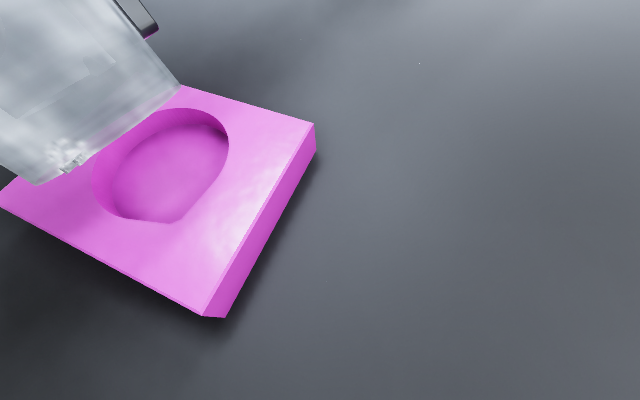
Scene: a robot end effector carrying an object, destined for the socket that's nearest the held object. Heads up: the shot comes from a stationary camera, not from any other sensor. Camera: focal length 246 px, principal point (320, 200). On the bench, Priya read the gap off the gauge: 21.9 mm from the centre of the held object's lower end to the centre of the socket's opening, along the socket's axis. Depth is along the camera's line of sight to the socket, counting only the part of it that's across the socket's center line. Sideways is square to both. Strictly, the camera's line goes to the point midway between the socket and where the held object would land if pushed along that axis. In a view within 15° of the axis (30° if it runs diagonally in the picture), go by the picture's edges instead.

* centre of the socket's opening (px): (162, 160)
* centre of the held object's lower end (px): (112, 131)
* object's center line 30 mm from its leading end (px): (13, 44)
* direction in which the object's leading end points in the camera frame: [0.41, 0.66, 0.64]
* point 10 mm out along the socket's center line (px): (147, 145)
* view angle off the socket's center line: 49 deg
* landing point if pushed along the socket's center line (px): (151, 165)
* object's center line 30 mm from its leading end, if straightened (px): (19, 49)
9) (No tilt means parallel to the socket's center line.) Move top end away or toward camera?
toward
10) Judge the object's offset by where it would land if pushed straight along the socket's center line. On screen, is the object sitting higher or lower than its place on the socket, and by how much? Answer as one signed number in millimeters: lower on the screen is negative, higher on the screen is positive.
-4.7 mm
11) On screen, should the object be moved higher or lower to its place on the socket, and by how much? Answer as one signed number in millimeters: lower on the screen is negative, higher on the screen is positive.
+4.7 mm
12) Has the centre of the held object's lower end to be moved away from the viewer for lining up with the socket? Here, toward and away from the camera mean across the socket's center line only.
no
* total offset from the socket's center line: 0.0049 m
